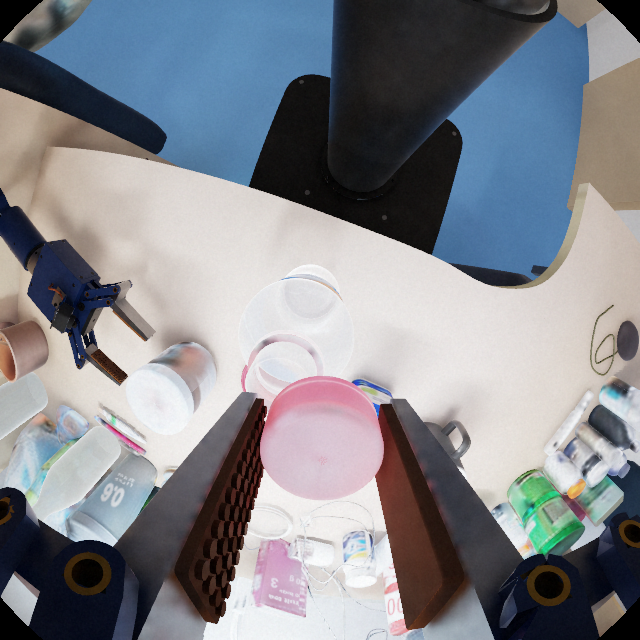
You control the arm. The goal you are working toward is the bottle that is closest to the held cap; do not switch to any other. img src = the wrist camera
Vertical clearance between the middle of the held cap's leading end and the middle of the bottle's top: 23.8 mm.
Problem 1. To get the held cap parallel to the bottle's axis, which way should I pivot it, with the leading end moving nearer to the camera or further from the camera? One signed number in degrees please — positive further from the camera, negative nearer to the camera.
-4
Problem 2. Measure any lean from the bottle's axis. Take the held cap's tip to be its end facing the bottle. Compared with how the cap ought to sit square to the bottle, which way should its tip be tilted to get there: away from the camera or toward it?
Toward it
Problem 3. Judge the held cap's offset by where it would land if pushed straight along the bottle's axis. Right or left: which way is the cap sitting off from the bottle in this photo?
right
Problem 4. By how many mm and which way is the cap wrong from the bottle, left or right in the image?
15.4 mm right
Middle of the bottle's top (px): (279, 388)
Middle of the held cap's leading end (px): (322, 425)
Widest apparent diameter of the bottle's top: 72 px
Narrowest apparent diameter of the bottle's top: 62 px
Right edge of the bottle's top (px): (315, 394)
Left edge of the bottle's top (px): (244, 381)
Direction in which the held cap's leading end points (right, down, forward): [0.01, -0.16, 0.99]
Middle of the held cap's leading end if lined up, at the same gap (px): (268, 424)
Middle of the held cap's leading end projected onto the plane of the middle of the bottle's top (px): (322, 388)
